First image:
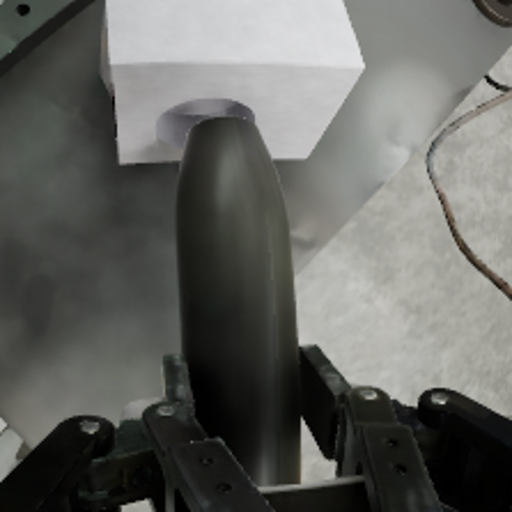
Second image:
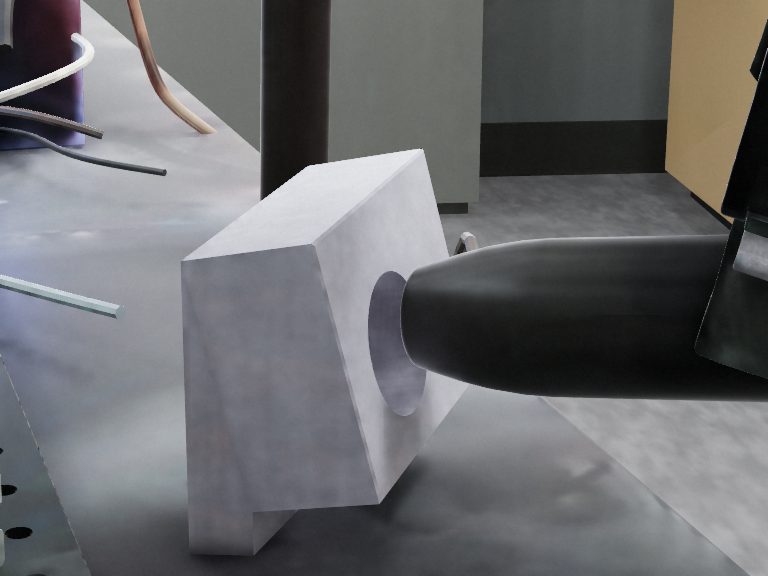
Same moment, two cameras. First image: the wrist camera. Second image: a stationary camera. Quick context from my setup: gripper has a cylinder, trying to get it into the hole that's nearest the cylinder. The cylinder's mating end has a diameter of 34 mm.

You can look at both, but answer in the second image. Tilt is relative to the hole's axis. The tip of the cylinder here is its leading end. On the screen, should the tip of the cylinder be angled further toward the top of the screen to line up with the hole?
No

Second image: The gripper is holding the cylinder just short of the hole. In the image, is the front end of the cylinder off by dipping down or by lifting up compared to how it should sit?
up

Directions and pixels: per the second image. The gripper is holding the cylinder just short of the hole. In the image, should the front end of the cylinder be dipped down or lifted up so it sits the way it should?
down

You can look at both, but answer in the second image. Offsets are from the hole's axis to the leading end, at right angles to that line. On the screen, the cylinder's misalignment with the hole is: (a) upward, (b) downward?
(a) upward

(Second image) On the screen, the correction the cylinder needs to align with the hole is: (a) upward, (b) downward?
(b) downward

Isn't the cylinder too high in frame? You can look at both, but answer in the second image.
Yes

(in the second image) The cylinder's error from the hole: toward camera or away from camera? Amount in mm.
Away from camera, 3.1 mm.

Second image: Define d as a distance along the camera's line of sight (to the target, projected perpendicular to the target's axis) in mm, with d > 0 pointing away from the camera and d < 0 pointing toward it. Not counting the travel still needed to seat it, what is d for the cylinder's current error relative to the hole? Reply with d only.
3.1
